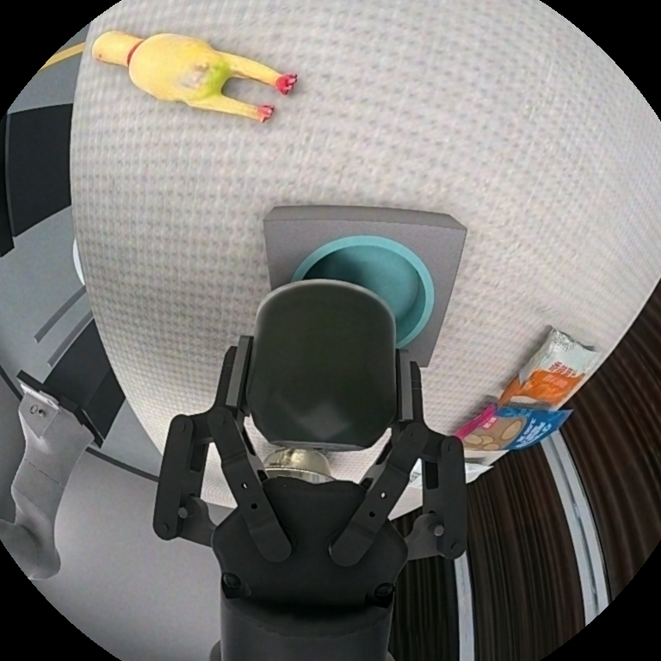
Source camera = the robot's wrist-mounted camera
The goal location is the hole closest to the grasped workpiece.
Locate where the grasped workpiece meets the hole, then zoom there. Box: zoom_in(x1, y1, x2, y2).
zoom_in(200, 140, 520, 460)
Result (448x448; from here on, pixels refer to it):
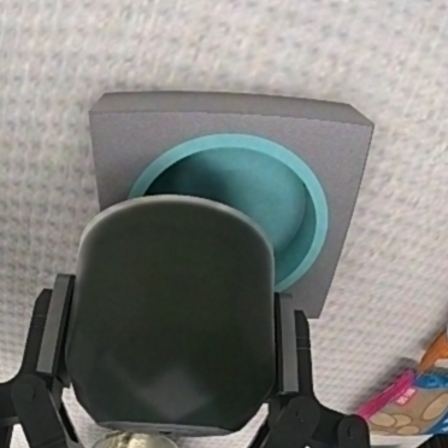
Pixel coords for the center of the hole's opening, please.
[226, 233]
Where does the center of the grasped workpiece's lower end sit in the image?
[175, 258]
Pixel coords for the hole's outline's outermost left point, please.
[134, 237]
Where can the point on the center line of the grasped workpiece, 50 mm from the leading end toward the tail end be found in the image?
[168, 385]
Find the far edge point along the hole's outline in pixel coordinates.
[225, 299]
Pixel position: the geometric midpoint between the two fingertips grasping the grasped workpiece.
[174, 292]
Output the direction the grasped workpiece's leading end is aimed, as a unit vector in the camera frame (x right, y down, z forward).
[0.04, -0.86, 0.50]
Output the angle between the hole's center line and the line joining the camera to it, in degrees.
35°
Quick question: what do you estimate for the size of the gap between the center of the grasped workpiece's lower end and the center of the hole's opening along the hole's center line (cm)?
1.47 cm
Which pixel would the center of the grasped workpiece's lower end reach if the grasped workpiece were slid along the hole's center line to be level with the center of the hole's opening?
[176, 237]
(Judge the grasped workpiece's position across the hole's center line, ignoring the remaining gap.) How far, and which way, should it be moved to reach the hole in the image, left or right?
21.1 mm right
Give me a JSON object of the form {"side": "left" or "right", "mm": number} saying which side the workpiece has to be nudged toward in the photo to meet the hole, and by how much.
{"side": "right", "mm": 21.1}
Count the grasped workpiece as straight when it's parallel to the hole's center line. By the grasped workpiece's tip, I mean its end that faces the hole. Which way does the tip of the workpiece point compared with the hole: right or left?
Right
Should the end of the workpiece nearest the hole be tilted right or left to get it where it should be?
left
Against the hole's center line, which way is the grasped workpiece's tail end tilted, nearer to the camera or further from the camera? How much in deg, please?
further, 20°
